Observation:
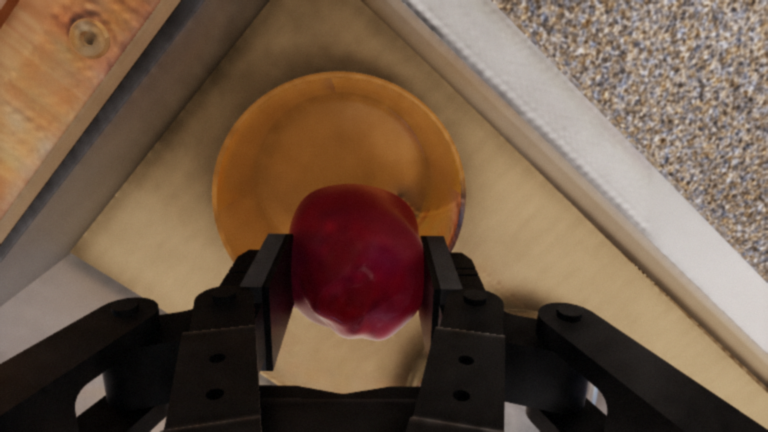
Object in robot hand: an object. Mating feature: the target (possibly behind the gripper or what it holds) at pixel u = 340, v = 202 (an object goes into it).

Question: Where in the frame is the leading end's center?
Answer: (352, 240)
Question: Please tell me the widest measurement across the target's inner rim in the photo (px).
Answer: 241 px
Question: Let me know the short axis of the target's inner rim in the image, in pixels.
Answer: 230 px
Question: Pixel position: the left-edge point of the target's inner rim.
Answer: (217, 201)
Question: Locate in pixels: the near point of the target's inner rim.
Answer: (340, 77)
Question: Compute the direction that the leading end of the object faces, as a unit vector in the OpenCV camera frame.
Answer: [-0.16, -0.38, 0.91]
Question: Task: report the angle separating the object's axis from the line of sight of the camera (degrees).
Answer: 25.7 degrees
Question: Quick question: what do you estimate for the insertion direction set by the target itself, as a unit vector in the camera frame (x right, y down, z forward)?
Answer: [-0.06, -0.29, 0.95]
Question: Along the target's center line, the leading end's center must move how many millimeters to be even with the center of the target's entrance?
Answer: 5.9 mm
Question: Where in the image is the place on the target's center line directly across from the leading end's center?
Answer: (340, 207)
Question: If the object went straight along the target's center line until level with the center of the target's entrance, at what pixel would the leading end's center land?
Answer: (352, 234)
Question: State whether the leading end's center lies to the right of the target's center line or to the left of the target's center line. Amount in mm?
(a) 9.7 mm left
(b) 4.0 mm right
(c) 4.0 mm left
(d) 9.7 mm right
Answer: b
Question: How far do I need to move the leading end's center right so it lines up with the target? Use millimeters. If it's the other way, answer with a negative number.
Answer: -4.0
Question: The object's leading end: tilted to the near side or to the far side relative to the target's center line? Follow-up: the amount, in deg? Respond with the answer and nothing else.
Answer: Near side, 5.3 degrees
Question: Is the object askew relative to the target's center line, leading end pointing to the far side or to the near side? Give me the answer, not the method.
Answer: Near side
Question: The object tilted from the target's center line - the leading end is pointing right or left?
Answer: Left
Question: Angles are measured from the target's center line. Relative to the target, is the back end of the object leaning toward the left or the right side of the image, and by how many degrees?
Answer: Toward the right side, 5.4 degrees
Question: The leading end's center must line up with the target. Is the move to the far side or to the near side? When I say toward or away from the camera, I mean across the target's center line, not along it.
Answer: Near side
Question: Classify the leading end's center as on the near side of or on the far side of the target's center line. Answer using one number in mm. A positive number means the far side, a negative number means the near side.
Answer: 11.1
